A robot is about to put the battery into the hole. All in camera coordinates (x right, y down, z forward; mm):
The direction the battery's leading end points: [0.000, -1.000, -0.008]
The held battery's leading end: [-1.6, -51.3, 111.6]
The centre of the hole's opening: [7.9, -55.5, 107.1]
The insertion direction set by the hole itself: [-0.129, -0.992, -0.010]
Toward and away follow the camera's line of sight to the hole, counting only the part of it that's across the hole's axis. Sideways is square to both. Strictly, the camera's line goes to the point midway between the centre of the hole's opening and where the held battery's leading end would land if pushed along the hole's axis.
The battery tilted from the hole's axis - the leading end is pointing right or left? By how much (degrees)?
right, 7 deg

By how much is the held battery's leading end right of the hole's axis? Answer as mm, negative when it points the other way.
-10

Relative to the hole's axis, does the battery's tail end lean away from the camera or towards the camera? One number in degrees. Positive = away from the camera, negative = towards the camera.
-1

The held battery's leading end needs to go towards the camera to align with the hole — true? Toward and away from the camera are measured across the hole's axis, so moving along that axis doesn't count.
yes
